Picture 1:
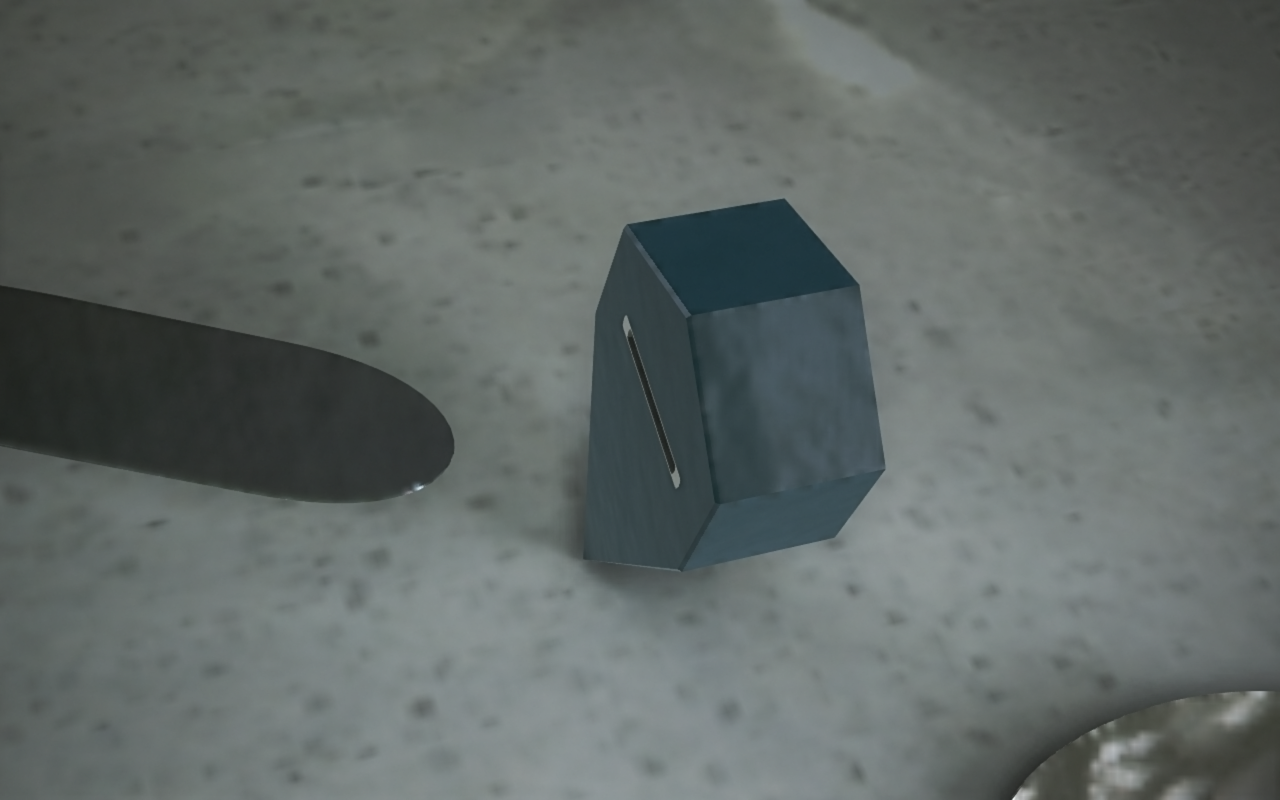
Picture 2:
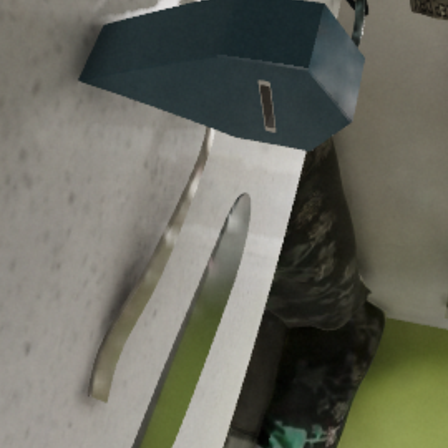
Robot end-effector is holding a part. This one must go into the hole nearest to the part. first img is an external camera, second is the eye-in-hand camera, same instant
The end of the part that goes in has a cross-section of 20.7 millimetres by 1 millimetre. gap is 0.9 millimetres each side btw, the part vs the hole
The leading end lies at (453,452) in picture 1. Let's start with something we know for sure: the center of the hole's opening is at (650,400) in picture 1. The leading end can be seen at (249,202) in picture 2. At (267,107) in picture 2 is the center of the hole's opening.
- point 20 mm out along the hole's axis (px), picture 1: (514,427)
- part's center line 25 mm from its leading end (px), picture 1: (269,415)
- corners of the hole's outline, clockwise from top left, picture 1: (630,327), (676,467), (671,476), (626,336)
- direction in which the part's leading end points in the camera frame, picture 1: [0.97, 0.20, 0.14]
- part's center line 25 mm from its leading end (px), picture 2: (225,266)
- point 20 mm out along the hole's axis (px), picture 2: (250,166)
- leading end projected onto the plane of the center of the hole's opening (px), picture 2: (274,114)
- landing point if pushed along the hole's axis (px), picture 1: (659,412)
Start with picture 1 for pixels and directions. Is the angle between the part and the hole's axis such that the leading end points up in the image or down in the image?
down
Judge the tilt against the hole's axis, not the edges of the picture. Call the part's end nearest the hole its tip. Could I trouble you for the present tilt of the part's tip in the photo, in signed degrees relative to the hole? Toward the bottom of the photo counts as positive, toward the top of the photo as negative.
+23°
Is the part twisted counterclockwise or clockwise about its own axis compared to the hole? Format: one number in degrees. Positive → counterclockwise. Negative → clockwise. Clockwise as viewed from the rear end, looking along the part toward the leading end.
3
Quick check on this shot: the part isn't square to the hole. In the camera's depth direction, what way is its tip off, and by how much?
Toward the camera, 8°
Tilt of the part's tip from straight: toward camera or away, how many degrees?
Toward, 8°
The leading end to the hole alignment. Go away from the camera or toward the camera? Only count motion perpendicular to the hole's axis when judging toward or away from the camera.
away
